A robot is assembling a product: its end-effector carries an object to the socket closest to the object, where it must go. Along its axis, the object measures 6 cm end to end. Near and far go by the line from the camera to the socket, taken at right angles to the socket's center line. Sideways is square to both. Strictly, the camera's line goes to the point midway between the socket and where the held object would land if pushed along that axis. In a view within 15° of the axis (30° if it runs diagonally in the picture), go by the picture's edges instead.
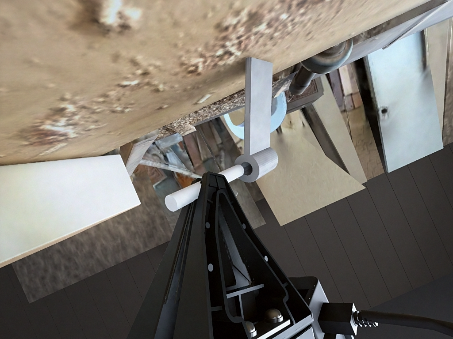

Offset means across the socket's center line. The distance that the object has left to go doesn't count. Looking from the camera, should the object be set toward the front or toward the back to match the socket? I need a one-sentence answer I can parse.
It should be set toward the front.
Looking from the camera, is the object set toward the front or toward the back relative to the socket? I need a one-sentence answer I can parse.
It is set toward the back.
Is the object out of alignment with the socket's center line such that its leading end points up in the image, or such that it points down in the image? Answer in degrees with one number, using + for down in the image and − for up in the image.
0
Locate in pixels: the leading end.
[238, 170]
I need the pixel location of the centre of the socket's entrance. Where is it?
[246, 168]
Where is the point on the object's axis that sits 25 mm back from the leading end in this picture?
[216, 181]
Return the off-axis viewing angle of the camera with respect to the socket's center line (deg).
34 degrees
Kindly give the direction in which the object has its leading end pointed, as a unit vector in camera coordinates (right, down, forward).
[0.55, -0.24, 0.80]
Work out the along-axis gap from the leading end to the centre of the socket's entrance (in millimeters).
2.7 mm
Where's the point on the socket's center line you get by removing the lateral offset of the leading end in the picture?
[244, 169]
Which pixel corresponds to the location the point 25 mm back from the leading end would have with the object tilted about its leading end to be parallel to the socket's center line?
[216, 181]
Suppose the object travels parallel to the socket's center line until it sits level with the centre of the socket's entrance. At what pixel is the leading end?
[241, 169]
